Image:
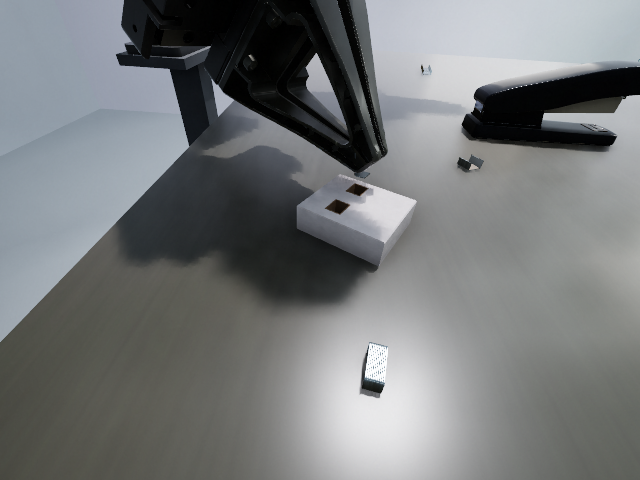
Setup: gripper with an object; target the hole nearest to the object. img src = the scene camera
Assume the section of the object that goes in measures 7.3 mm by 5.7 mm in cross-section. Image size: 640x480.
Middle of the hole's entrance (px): (357, 189)
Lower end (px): (362, 175)
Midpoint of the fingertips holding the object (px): (372, 163)
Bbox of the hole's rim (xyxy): [346, 183, 367, 195]
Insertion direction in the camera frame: [-0.05, 0.76, 0.65]
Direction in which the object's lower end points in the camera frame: [-0.01, 0.83, 0.56]
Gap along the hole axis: 0.65 cm
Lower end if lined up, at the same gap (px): (359, 177)
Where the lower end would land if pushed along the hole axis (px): (360, 186)

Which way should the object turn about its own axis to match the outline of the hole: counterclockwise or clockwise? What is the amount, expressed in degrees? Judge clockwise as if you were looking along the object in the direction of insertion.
Unclear from this view: somewhere between 11° clockwise and 20° counterclockwise. I'd look again from closer, or from another side.

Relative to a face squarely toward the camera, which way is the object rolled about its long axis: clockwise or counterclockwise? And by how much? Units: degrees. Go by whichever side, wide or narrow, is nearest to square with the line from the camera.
Hard to tell from this view: probably between 31° clockwise and 1° counterclockwise. I'd look again from closer, or from another side.

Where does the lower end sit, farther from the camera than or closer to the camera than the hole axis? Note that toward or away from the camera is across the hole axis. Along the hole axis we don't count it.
Farther

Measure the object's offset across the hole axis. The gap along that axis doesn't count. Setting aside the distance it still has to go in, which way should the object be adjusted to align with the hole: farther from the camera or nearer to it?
Nearer
